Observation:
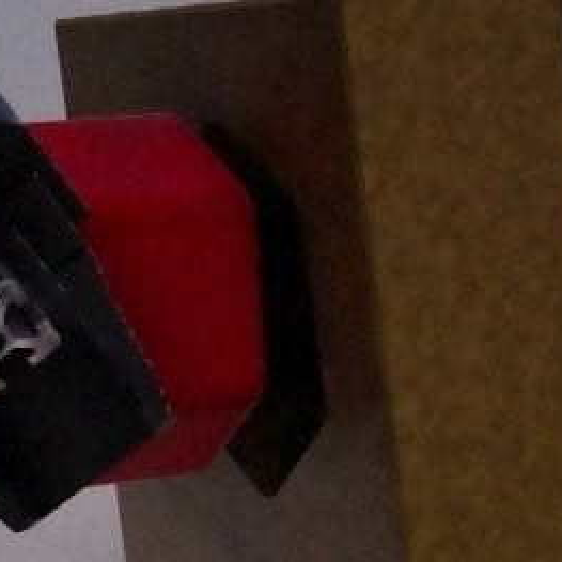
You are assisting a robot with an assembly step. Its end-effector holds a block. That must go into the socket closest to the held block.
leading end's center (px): x=196, y=291
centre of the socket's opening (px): x=240, y=308
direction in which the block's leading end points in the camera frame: [0.88, -0.08, 0.47]
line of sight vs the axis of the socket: 66.3 degrees
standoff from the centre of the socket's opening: 6 mm
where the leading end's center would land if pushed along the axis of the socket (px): x=238, y=283
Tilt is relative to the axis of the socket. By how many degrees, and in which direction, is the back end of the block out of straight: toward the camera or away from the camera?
2.2°, toward the camera
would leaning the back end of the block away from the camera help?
yes
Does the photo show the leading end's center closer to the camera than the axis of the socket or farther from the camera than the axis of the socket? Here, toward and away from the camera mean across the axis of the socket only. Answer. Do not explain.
closer
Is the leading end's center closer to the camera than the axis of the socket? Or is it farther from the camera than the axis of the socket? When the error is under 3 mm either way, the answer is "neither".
neither
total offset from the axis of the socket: 3 mm
